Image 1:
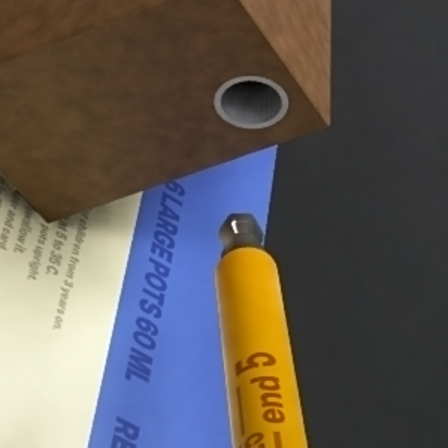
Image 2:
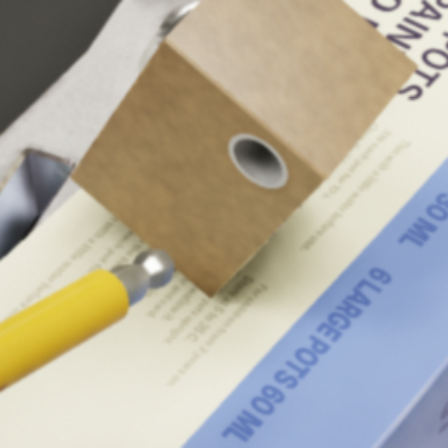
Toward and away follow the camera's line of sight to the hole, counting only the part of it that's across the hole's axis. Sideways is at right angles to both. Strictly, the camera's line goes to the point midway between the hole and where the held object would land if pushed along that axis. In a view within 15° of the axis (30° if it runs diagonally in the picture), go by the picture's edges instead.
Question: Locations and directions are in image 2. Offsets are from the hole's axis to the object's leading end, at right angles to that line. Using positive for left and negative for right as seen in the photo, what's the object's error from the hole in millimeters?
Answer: +0.7 mm
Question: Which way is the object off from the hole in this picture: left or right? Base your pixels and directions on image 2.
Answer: left
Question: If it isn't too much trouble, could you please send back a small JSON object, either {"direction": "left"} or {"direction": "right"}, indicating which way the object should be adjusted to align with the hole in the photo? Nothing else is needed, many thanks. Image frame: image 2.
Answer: {"direction": "right"}
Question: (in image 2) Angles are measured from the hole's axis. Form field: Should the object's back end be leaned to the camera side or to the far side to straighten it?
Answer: The back end should be leaned 15° to the far side.
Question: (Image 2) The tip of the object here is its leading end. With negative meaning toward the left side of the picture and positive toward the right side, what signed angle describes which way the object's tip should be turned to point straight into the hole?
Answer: -14°
